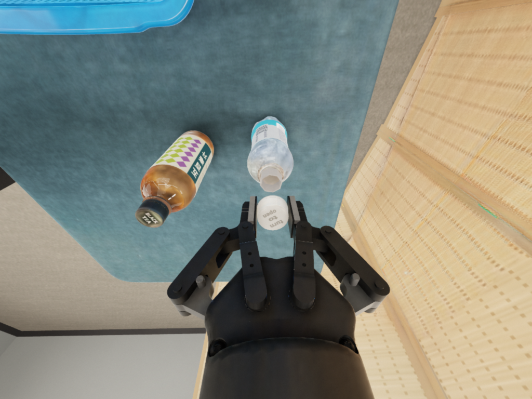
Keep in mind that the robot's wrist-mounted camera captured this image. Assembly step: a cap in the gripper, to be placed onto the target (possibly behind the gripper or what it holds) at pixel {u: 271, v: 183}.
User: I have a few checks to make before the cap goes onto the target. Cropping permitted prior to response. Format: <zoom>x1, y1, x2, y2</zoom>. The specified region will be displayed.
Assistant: <zoom>220, 140, 320, 240</zoom>
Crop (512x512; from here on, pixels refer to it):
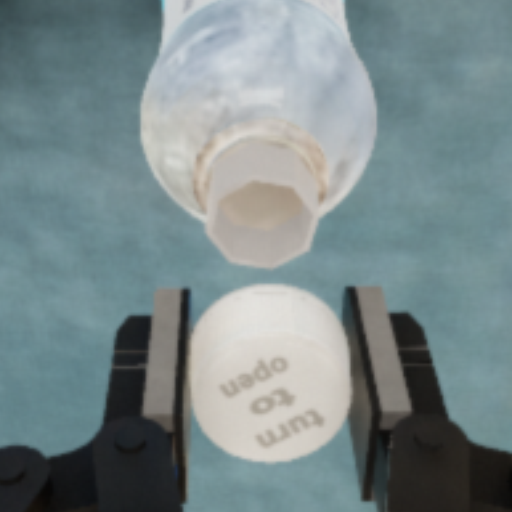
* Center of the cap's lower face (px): (268, 352)
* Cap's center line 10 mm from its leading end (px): (270, 381)
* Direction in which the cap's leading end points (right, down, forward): [-0.02, -0.49, 0.87]
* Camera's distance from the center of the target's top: 21.7 cm
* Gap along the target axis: 36 mm
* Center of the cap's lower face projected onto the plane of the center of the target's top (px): (263, 245)
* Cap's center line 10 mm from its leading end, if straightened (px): (269, 388)
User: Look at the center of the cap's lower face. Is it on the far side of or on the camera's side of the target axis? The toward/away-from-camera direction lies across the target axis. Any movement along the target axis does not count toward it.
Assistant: Far side
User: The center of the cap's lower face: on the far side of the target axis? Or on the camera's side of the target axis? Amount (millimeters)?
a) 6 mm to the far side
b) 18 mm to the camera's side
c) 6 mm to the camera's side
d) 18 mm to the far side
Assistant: a
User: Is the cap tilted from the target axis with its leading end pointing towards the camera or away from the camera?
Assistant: Away
